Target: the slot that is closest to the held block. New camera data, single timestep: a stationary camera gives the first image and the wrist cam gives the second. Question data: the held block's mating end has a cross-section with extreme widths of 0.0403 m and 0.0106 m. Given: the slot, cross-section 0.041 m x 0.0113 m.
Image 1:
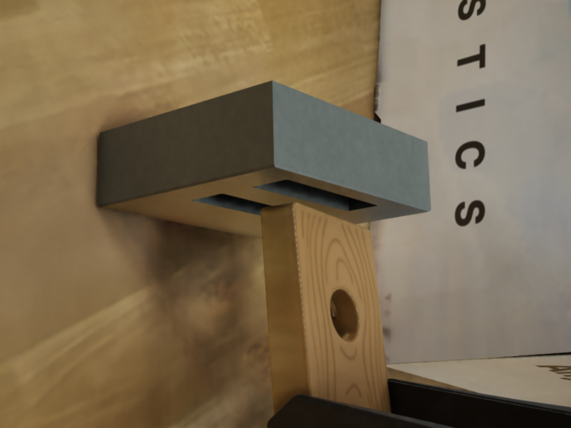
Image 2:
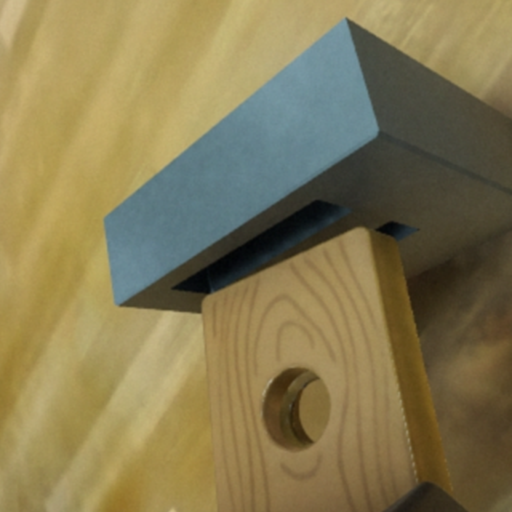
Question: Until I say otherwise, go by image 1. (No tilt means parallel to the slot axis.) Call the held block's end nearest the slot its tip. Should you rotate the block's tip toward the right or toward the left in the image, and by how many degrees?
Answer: Toward the right, 3°

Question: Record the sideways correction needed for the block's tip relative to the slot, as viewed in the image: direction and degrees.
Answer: Right, 3°

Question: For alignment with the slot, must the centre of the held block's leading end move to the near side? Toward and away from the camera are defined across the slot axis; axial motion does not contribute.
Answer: Yes

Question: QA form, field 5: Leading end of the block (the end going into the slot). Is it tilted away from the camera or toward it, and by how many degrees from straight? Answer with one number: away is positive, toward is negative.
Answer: 4°

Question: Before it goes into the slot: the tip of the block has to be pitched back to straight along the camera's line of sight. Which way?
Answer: Toward the lens

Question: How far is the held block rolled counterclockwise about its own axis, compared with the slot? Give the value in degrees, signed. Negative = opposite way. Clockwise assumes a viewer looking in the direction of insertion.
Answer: -4

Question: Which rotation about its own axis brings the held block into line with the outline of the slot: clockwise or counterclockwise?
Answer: Counterclockwise
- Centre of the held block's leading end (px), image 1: (319, 216)
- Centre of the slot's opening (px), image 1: (319, 196)
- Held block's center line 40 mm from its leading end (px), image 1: (331, 365)
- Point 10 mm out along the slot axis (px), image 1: (320, 233)
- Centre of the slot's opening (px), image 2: (256, 252)
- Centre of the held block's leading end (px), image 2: (290, 264)
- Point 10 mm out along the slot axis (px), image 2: (266, 301)
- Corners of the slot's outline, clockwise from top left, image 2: (169, 289), (314, 198), (356, 210), (211, 294)
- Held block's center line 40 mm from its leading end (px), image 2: (323, 483)
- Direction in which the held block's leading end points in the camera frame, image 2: [-0.13, -0.92, 0.36]
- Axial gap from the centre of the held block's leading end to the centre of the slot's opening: 4 mm
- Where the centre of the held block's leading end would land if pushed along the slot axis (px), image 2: (285, 245)
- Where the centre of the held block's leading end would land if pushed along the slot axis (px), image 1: (319, 201)
